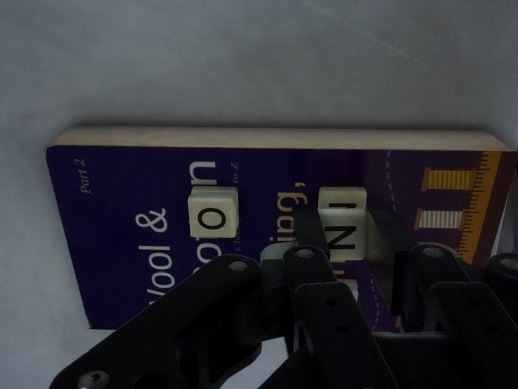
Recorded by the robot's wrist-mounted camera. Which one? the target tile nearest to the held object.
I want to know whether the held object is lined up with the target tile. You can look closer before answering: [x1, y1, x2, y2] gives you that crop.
[280, 130, 440, 290]
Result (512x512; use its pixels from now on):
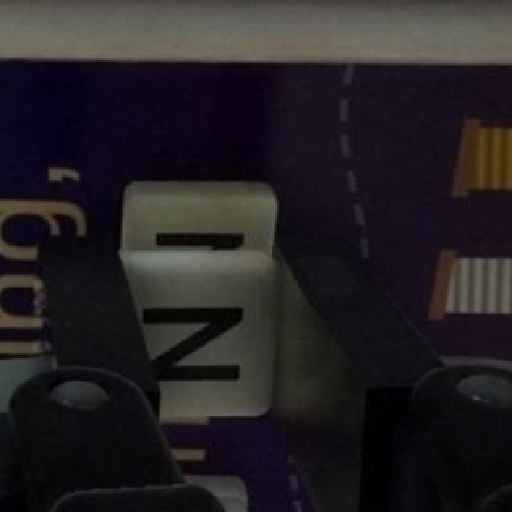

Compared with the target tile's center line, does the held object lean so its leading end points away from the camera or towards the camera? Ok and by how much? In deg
Away, 9°

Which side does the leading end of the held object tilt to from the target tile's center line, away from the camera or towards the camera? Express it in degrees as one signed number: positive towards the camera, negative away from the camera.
-9

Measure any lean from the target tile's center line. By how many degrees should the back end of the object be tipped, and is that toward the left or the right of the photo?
4°, toward the left.

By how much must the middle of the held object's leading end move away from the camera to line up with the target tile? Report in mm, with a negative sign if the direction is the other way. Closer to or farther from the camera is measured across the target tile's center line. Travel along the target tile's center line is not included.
+6.2

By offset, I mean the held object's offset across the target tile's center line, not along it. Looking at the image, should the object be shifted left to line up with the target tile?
No

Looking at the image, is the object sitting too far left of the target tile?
Yes

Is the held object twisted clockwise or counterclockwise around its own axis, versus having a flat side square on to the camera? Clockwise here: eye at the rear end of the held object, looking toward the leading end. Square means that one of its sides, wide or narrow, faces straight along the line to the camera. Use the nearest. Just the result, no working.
Clockwise
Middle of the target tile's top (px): (197, 262)
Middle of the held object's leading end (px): (185, 327)
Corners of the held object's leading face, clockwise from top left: (103, 250), (274, 247), (264, 401), (99, 403)
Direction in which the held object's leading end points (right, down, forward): [0.00, -0.35, 0.94]
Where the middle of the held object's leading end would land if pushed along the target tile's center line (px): (167, 226)
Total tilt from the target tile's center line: 10°
